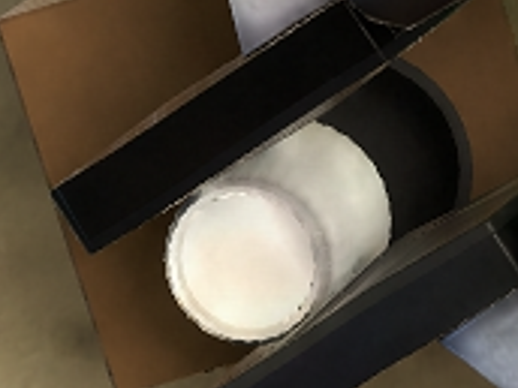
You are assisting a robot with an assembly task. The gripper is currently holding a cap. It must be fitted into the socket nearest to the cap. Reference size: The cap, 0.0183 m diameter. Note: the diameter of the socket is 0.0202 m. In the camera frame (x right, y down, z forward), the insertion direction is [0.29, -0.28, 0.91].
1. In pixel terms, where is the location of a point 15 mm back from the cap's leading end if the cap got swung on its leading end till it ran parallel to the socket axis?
[261, 248]
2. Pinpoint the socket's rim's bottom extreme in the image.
[352, 272]
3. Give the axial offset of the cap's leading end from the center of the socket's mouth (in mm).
7.9 mm
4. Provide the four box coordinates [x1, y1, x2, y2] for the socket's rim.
[252, 60, 458, 271]
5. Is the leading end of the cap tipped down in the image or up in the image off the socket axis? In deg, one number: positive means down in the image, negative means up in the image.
-1.0
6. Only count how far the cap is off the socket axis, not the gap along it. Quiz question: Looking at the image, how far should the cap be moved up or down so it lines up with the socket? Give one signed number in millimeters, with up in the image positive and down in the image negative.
+3.1 mm
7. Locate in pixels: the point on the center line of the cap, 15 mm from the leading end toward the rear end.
[257, 250]
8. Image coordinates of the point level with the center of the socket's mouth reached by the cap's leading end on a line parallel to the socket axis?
[317, 196]
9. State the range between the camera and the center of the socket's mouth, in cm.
55.6 cm
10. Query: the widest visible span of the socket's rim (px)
216 px
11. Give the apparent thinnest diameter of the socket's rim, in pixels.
203 px
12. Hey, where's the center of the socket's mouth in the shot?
[355, 166]
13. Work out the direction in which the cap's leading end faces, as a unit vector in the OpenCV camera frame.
[0.32, -0.30, 0.90]
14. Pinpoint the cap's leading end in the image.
[298, 214]
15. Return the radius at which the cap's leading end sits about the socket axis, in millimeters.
4.7 mm
